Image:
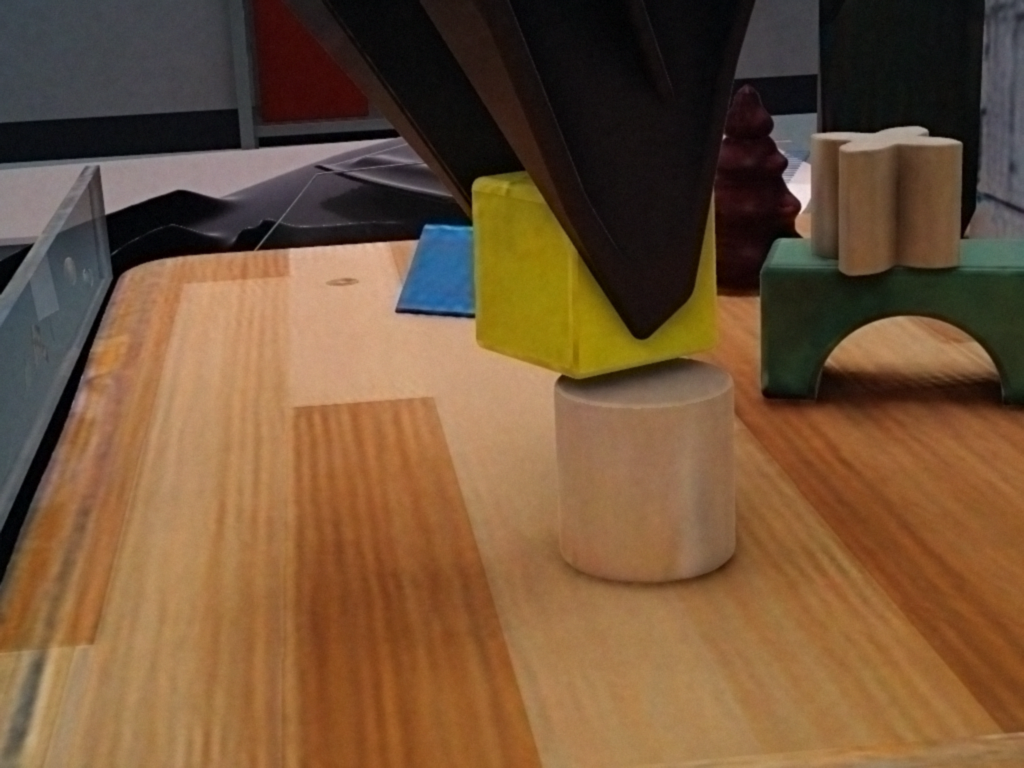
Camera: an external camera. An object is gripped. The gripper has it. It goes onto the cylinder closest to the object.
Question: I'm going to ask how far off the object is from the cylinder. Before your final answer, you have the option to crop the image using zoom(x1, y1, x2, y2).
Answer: zoom(400, 150, 810, 560)
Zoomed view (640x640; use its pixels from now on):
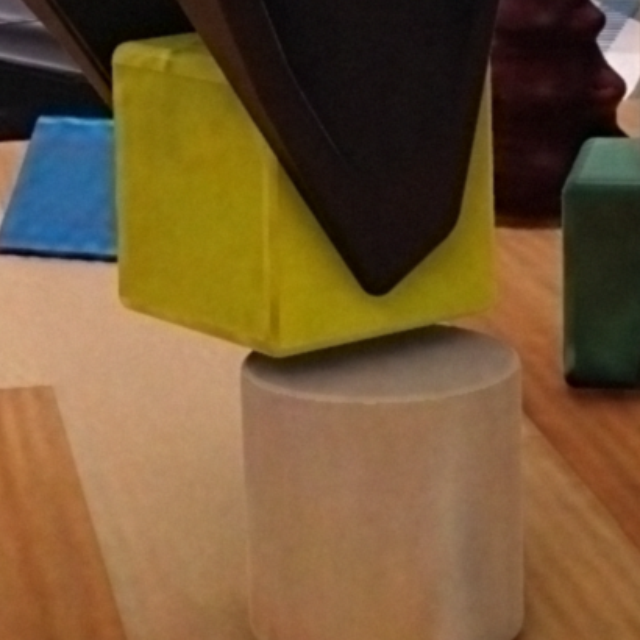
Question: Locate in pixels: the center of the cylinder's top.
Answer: (379, 356)
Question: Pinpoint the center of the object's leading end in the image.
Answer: (305, 311)
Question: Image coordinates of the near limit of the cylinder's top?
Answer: (382, 397)
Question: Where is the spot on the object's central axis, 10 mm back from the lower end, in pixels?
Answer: (302, 219)
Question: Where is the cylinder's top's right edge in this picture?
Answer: (521, 352)
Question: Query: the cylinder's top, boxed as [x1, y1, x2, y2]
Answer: [242, 319, 521, 397]
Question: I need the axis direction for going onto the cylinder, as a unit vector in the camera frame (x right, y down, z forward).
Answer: [0.04, 0.96, 0.28]
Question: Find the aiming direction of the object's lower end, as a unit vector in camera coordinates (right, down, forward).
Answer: [0.05, 0.97, 0.26]
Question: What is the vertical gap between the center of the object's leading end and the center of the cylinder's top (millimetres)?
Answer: 2.2 mm
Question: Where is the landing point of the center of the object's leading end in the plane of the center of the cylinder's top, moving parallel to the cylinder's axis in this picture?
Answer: (305, 331)
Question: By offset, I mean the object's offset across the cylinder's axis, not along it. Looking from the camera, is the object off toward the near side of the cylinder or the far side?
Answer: Far side
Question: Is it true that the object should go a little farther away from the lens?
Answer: No
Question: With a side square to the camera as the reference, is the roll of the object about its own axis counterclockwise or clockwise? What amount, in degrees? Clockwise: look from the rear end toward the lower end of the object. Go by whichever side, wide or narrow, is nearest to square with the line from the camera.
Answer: Counterclockwise, 35°
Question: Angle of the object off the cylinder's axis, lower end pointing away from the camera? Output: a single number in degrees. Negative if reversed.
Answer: -1
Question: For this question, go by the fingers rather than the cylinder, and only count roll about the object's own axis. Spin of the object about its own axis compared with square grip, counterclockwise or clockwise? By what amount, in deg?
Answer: Counterclockwise, 5°
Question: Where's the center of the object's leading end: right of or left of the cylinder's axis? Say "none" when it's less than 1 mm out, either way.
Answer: Left
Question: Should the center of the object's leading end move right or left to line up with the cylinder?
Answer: Right
